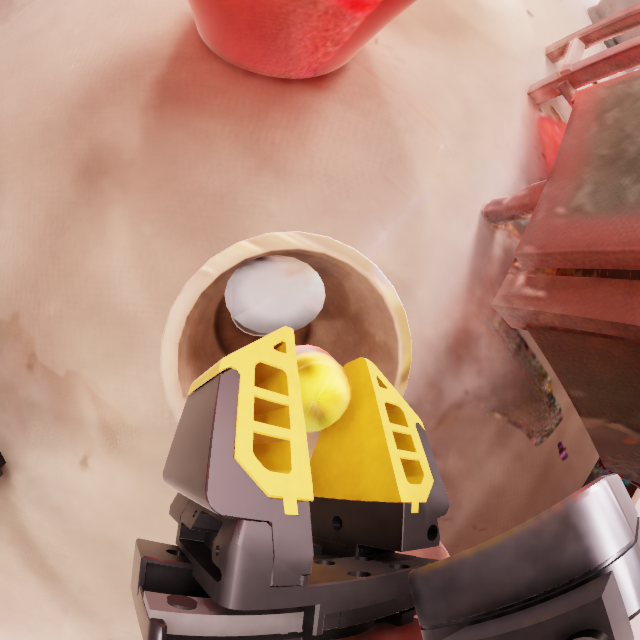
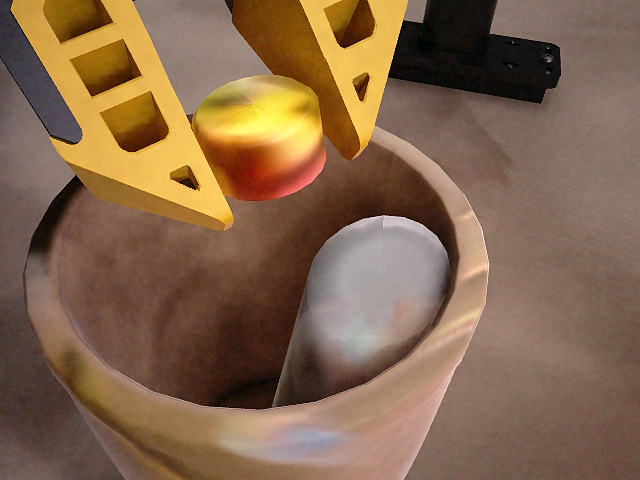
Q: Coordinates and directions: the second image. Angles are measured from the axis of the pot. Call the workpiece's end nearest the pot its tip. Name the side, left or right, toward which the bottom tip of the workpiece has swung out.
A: right
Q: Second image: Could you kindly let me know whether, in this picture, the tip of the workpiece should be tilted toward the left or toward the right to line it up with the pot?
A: The tip should be tilted toward the left.
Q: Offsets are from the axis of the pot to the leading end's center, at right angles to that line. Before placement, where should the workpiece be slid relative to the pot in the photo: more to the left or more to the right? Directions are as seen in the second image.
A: It should be slid more to the left.
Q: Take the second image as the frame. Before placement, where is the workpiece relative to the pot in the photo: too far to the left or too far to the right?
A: It's too far to the right.
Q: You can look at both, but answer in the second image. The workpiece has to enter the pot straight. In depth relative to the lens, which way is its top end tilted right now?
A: Away from the lens
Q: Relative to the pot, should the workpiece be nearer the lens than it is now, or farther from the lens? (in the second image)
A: Nearer
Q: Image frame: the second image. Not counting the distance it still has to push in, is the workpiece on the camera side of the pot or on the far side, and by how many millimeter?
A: On the far side, 0.7 mm.
